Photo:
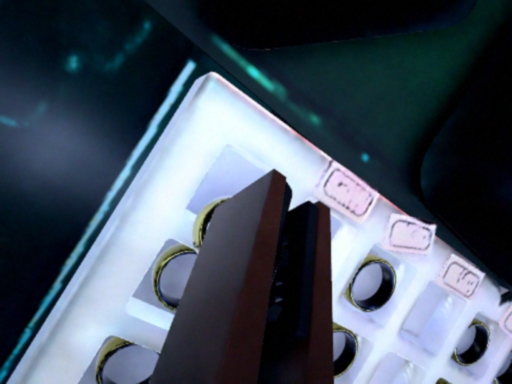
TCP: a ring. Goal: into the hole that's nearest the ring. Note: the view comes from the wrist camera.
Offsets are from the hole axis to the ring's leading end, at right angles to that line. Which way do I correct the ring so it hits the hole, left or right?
right
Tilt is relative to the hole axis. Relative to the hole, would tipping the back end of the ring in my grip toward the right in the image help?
No
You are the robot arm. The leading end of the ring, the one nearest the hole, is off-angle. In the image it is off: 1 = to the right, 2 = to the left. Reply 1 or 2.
2
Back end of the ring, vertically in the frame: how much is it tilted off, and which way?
6°, up
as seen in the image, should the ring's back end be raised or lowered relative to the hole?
it should be lowered.
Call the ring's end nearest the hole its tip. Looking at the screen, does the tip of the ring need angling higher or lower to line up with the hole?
Higher
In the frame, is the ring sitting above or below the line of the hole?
Below
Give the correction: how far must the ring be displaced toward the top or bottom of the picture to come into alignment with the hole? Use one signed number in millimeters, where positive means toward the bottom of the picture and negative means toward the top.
-9.9 mm
